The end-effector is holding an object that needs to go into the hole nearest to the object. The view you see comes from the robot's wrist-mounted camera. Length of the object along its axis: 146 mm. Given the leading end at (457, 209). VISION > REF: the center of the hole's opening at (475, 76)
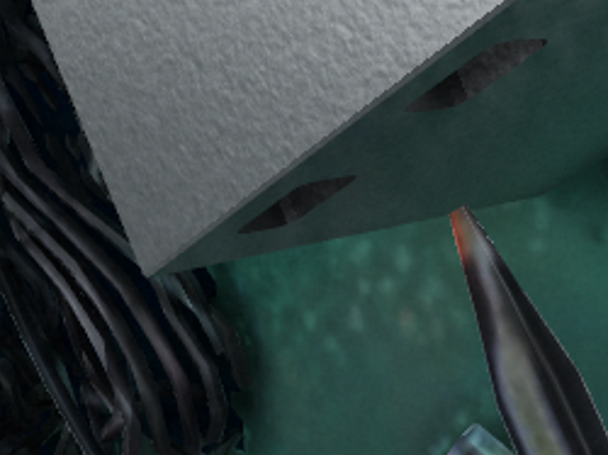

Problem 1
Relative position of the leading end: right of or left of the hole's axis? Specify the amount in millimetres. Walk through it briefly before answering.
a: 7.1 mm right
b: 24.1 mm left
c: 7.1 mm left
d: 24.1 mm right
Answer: Leading end at (457, 209), hole at (475, 76)
Gap along the axis ≈ 12.6 mm
Pushed straight in, it lands at (410, 99)
Its miss has a component of 68.0 px left
Scale that way ≈ 9.56 px/mm
Offset = 68.0 / 9.56 = 7.1 mm
So: c

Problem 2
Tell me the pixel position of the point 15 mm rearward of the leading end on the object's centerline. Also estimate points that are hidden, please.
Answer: (516, 341)

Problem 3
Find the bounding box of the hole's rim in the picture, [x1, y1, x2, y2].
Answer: [395, 37, 556, 114]

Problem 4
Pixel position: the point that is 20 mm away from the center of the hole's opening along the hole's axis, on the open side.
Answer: (549, 249)

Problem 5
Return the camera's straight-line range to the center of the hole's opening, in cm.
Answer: 14.1 cm

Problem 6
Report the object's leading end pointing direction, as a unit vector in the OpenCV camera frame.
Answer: [-0.40, -0.91, 0.04]

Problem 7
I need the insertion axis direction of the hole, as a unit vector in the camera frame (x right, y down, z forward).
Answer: [-0.39, -0.92, 0.06]

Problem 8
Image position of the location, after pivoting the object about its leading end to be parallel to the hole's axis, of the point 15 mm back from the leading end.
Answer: (514, 342)

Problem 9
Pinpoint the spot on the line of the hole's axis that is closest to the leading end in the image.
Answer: (521, 185)

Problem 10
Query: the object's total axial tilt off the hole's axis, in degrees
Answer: 2
